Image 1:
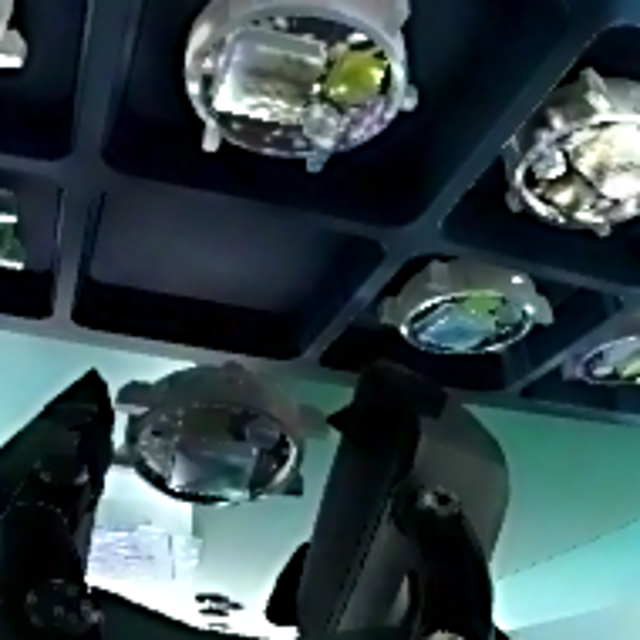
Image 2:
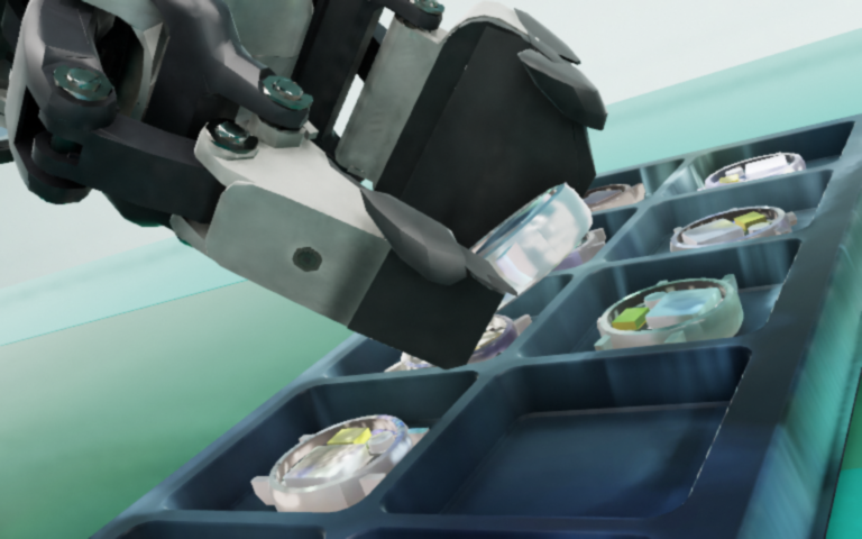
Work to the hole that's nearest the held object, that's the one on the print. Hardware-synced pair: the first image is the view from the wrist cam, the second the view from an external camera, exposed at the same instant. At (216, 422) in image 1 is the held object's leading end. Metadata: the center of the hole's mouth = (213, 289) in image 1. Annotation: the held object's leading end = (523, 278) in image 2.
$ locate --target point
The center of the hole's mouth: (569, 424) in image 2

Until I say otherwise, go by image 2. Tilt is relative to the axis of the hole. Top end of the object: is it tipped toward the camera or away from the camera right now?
away

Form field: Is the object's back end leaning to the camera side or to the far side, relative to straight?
The back end leans 7° to the far side.

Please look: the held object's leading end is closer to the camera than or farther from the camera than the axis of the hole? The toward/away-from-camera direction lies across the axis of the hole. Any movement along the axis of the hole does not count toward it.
farther

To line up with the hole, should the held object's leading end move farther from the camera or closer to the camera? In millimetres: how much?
closer, 3 mm

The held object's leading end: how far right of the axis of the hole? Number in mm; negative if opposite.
1

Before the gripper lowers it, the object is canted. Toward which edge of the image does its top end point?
Left

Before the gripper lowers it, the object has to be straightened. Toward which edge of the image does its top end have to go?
Right
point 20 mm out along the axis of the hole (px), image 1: (207, 369)
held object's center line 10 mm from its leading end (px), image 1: (214, 459)
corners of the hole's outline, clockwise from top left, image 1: (95, 185), (395, 244), (294, 362), (70, 325)
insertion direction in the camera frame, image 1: [0.09, -0.88, 0.47]
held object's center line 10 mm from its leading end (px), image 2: (492, 239)
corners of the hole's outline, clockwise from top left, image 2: (502, 367), (755, 343), (678, 517), (370, 512)
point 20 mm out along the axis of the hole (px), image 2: (540, 337)
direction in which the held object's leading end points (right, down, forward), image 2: [0.63, 0.77, 0.07]
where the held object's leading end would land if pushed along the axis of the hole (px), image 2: (570, 418)
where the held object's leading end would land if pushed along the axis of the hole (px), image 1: (225, 289)

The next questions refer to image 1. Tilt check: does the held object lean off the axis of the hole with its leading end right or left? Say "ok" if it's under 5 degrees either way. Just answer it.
ok
